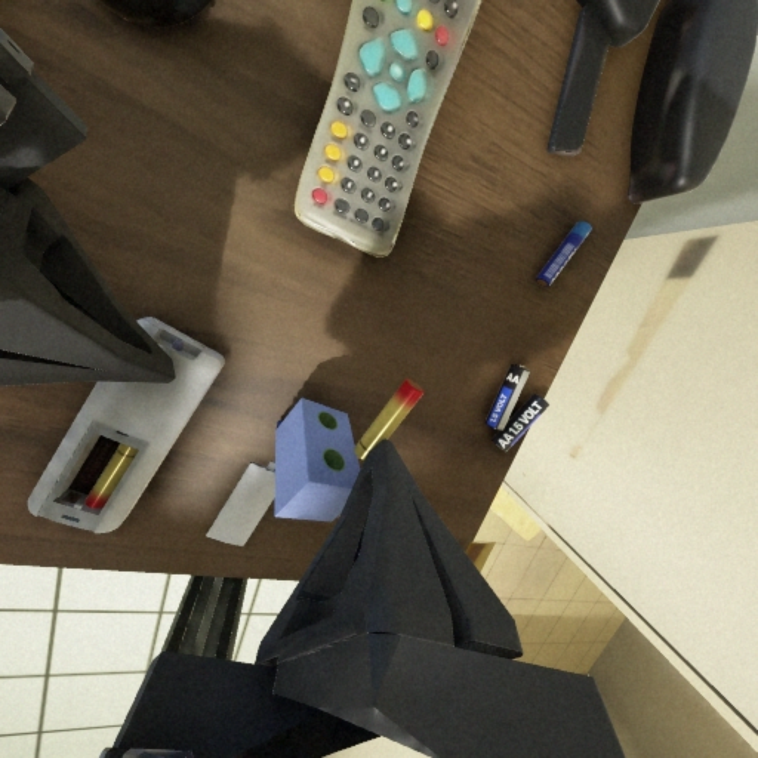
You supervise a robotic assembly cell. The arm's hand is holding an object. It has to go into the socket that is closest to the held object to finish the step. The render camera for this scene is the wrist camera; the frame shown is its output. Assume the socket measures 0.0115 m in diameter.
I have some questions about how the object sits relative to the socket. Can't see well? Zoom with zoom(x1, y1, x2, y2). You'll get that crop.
zoom(300, 380, 450, 530)
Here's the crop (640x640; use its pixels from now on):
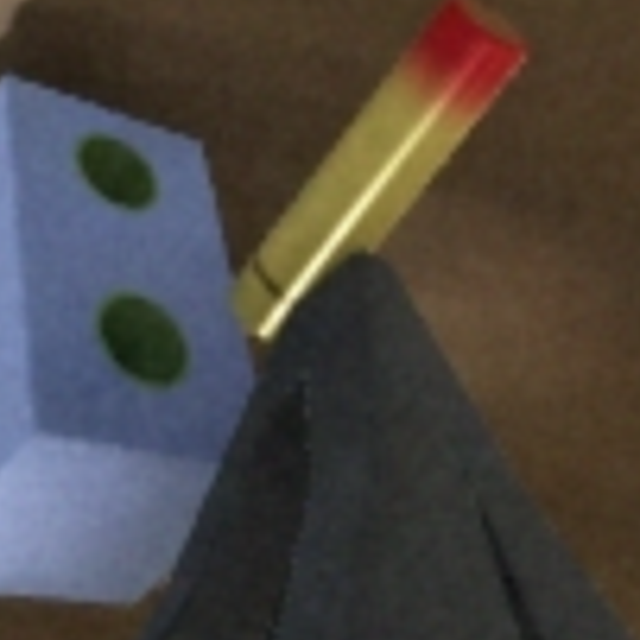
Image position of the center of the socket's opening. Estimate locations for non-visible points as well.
(143, 339)
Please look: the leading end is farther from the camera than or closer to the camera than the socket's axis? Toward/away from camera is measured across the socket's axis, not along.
Farther
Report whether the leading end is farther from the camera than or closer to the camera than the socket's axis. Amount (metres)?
0.004 m farther
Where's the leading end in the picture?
(261, 320)
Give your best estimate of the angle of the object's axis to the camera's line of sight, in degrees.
60.4
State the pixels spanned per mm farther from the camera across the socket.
5.8
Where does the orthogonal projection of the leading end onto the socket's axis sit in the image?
(199, 282)
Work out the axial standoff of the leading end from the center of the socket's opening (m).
0.011
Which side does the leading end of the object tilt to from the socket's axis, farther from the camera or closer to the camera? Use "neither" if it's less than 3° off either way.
Closer
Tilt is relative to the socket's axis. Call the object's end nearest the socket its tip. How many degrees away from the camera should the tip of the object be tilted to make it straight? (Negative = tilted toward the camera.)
6.3°
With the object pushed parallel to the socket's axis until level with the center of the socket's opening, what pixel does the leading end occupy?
(204, 375)
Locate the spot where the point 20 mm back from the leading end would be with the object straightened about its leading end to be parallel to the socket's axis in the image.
(371, 214)
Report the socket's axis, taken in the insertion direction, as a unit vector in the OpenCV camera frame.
[-0.62, 0.68, 0.39]
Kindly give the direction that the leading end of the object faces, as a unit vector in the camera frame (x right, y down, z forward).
[-0.56, 0.78, 0.27]
